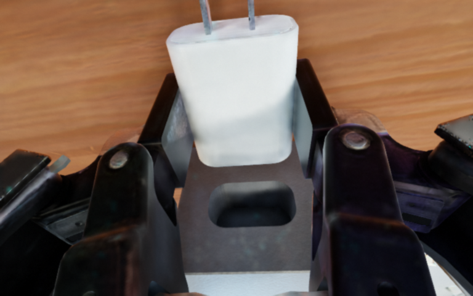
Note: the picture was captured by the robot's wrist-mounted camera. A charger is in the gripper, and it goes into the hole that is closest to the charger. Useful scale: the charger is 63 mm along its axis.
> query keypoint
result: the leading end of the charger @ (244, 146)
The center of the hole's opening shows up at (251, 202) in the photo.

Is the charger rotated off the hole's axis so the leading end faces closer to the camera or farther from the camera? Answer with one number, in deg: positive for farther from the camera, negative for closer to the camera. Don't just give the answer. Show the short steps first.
If it were straight, the charger would be seen about 48° from end-on
It's seen about 49° from end-on
Its rear end leans 49 - 48 = 1° farther from the camera, so its leading end points closer to the camera
Final answer: -1

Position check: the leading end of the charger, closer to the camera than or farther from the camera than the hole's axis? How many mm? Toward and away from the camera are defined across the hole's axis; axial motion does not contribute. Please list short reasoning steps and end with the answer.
Leading end at (244, 146), hole at (251, 202)
Gap along the axis ≈ 24.8 mm
Pushed straight in, it lands at (248, 183)
Its miss has a component of 19.2 px farther from the camera
Scale that way ≈ 1.7 px/mm
Offset = 19.2 / 1.7 = 11.3 mm
Final answer: farther, 11.3 mm
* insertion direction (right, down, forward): [0.10, 0.73, 0.68]
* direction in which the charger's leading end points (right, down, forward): [0.11, 0.75, 0.65]
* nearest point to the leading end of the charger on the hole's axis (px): (247, 166)
